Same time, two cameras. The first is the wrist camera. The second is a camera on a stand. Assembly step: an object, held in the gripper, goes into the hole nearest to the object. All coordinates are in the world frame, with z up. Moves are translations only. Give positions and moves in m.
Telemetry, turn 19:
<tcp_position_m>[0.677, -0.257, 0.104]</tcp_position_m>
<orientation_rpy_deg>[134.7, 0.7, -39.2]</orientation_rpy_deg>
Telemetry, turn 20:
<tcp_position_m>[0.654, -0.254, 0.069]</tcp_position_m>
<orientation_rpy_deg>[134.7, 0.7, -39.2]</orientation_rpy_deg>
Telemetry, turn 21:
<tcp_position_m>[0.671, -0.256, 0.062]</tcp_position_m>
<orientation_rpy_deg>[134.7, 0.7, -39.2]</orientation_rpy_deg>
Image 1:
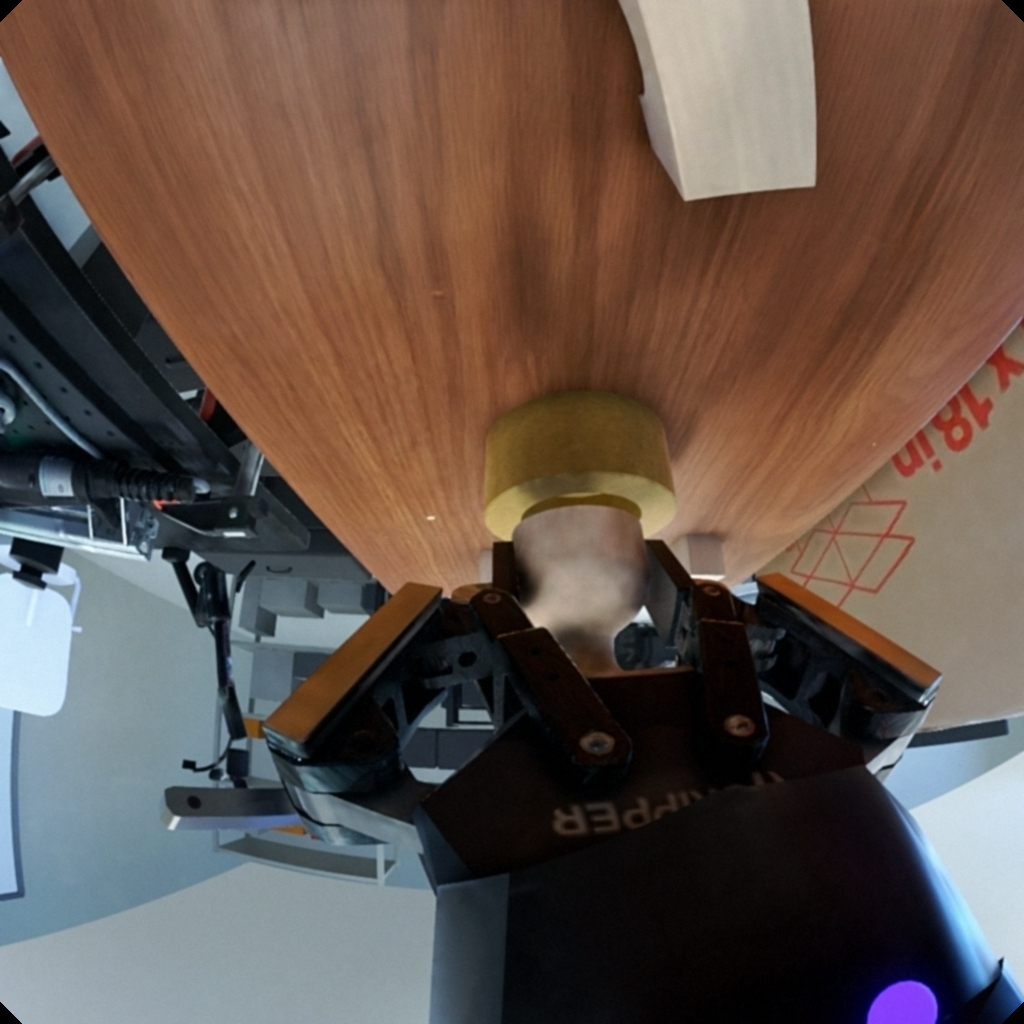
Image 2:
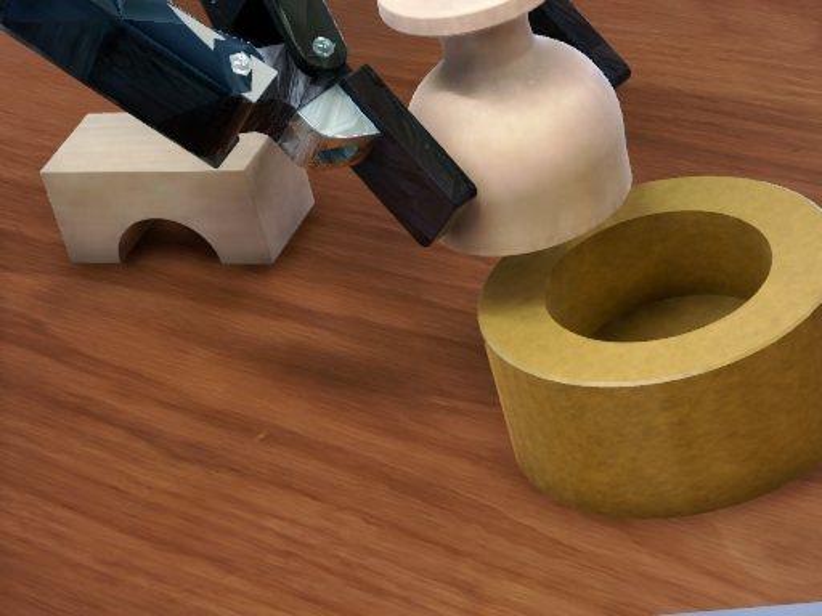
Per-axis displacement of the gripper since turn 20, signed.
[0.017, -0.002, -0.007]

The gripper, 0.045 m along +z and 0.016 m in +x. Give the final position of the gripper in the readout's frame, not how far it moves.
[0.687, -0.256, 0.107]
